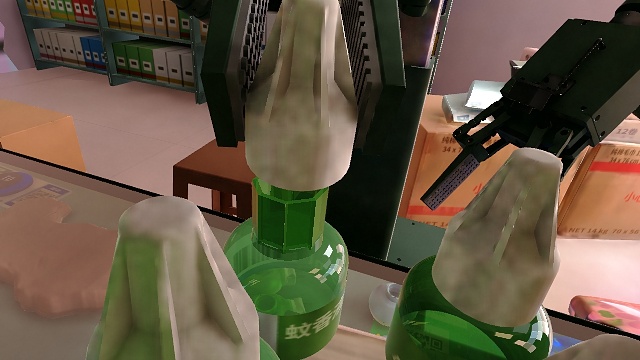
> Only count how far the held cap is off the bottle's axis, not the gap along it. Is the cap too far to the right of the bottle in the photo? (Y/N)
Y
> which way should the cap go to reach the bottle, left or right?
left
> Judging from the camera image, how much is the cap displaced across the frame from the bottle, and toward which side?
1.7 mm toward the right
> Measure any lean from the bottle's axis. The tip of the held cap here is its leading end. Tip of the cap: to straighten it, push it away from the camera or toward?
Toward
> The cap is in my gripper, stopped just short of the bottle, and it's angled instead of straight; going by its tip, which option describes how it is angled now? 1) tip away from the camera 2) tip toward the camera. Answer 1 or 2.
1
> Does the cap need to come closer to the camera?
No.
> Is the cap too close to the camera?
Yes.
